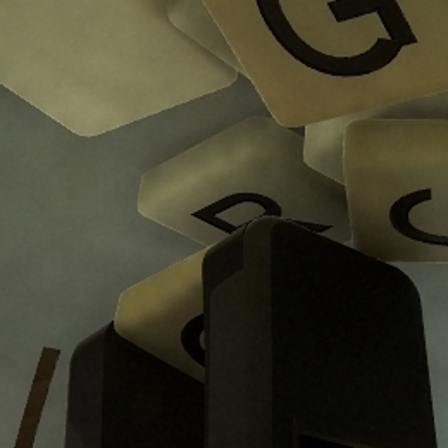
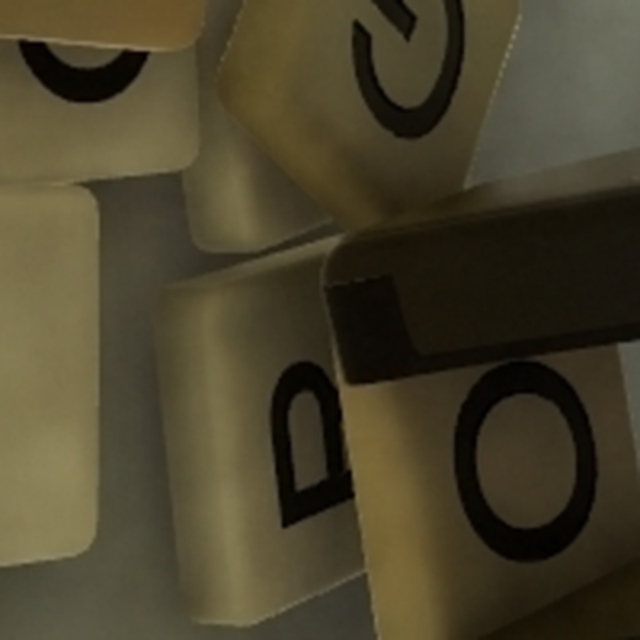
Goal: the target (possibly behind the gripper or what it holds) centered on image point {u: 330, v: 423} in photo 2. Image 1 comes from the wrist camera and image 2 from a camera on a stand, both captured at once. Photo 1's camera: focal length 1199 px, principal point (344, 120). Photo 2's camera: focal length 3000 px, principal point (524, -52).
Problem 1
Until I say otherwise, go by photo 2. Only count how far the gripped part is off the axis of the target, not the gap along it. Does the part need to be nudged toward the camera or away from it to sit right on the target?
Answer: Toward it
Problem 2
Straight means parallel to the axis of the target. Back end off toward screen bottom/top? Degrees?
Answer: Toward screen top, 6°
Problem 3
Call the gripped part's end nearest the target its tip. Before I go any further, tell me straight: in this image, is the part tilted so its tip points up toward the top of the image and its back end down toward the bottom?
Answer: No
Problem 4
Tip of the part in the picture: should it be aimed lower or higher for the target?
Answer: higher
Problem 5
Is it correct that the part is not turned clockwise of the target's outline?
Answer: No
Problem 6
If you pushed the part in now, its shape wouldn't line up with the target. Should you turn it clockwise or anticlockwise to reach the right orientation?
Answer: Turn it anticlockwise.
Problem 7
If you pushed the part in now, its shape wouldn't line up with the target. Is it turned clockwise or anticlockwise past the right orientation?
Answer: It's turned clockwise past it.
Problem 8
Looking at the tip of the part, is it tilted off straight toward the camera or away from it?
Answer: Away
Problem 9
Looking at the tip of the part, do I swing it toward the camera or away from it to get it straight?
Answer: Toward
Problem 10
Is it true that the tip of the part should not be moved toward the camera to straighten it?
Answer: No
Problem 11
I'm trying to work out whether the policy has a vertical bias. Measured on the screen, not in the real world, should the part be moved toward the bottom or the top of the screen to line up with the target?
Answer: Top
